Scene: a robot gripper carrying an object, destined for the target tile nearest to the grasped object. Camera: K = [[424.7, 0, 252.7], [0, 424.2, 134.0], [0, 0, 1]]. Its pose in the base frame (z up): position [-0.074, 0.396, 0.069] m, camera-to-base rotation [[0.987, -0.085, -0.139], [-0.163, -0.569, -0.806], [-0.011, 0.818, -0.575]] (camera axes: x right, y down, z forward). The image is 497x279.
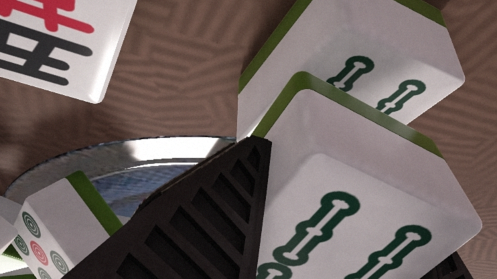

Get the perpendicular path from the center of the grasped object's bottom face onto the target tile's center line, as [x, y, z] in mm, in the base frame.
[10.4, -0.1, 0.0]
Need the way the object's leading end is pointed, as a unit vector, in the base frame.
[-0.08, -0.32, -0.94]
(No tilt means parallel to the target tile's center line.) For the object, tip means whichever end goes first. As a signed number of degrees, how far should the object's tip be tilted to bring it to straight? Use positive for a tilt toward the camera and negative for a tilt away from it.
+19°
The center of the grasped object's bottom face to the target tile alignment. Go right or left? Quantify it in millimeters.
Right, 10.3 mm
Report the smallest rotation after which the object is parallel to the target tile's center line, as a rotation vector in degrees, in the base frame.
[19, -5, 0]
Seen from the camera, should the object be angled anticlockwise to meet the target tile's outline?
Yes
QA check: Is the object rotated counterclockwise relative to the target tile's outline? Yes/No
No
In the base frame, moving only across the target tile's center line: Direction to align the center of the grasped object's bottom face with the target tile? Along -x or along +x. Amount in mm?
+x, 10.4 mm
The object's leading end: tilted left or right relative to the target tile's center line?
Left
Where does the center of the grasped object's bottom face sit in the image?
(302, 184)
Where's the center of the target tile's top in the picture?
(339, 117)
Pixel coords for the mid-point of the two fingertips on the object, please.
(310, 209)
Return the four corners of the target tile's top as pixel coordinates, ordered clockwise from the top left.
(345, 21), (472, 82), (336, 177), (232, 146)
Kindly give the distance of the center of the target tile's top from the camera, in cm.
10.9 cm
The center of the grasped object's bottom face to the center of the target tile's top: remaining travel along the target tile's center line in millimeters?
18.3 mm
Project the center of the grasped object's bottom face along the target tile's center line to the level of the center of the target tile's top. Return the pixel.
(298, 120)
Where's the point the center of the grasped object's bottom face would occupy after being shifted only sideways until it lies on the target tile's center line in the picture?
(348, 181)
